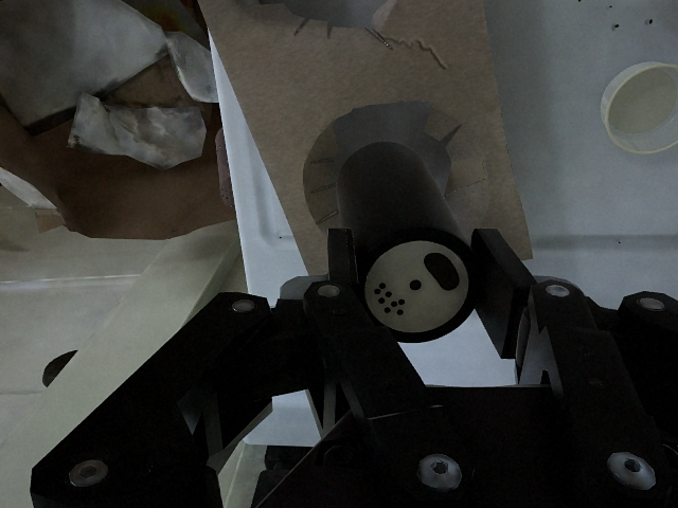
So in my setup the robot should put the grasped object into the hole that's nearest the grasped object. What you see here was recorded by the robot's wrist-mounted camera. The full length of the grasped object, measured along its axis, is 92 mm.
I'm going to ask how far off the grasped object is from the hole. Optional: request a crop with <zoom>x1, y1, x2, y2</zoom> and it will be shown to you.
<zoom>170, 40, 570, 440</zoom>
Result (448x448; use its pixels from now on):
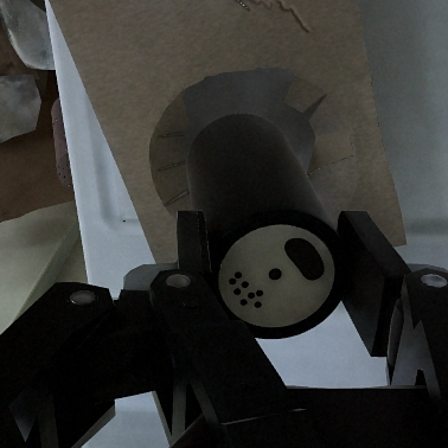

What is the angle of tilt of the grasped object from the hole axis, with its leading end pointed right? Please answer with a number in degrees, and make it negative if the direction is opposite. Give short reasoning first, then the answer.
Leading end at x=239, y=164
50 mm back along its center line: x=255, y=215
If it were straight, that would be at x=232, y=225
The difference has a component of 22.4 px right
At about 3.21 px/mm, that's 22.4 / 3.21 = 7.0 mm
Its tail end leans asin(7.0 / 50) = 8° that way, so its leading end points left
=> -8

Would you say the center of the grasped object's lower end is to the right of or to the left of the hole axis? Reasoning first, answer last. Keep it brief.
Leading end at x=239, y=164, hole at x=252, y=164
Gap along the axis ≈ 13.1 mm
Pushed straight in, it lands at x=240, y=151
Its miss has a component of 13.0 px left
Scale that way ≈ 2.5 px/mm
Offset = 13.0 / 2.5 = 5.2 mm
=> Left

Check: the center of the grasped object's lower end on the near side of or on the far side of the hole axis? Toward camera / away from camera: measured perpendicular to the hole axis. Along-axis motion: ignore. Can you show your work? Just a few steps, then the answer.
Leading end at x=239, y=164, hole at x=252, y=164
Gap along the axis ≈ 13.1 mm
Pushed straight in, it lands at x=240, y=151
Its miss has a component of 12.1 px to the near side
Scale that way ≈ 2.33 px/mm
Offset = 12.1 / 2.33 = 5.2 mm
=> Near side

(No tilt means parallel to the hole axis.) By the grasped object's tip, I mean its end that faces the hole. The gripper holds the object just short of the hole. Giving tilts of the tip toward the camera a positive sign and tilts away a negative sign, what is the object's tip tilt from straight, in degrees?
-5°

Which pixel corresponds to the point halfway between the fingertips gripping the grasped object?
x=268, y=243

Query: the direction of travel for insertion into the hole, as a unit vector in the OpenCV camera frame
[0.11, -0.49, 0.87]

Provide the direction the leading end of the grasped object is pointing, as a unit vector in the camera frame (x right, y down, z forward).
[-0.03, -0.42, 0.91]

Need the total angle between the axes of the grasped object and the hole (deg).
9°
